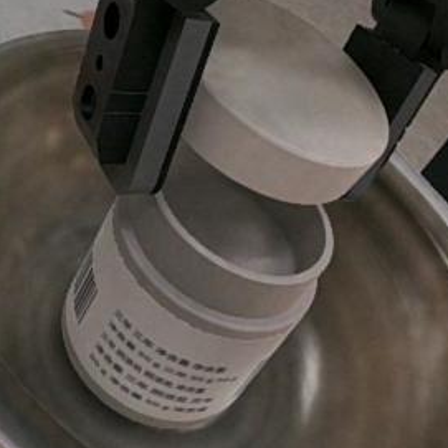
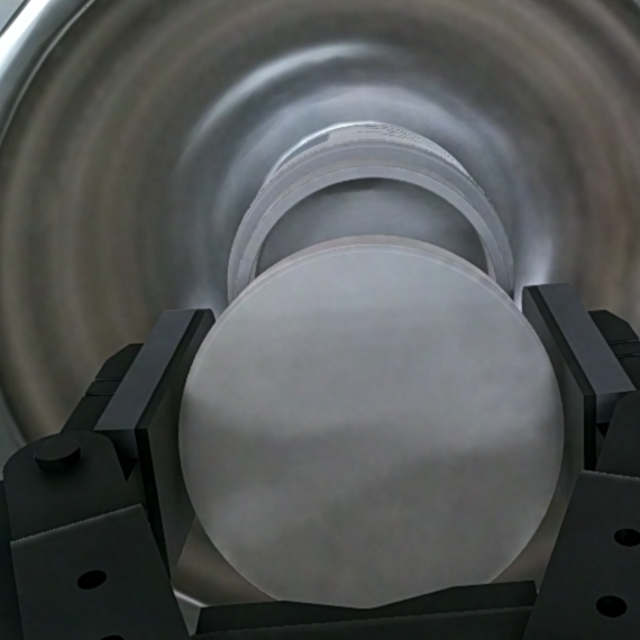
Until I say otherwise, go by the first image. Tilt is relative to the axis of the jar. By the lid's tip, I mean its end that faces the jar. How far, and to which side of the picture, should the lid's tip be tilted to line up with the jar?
5° to the right
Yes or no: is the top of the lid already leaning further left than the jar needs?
no
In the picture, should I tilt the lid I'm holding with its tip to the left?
No
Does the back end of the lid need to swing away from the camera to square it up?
Yes
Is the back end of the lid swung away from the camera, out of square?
No
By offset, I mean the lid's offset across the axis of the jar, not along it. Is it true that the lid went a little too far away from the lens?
Yes
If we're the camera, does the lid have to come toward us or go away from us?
toward us
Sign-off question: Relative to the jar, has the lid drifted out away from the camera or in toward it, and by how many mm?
Out away from the camera, 9.2 mm
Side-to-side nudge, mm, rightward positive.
8.2 mm
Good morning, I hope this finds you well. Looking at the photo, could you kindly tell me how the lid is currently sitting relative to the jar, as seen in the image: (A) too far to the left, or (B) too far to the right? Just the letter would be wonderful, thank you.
A
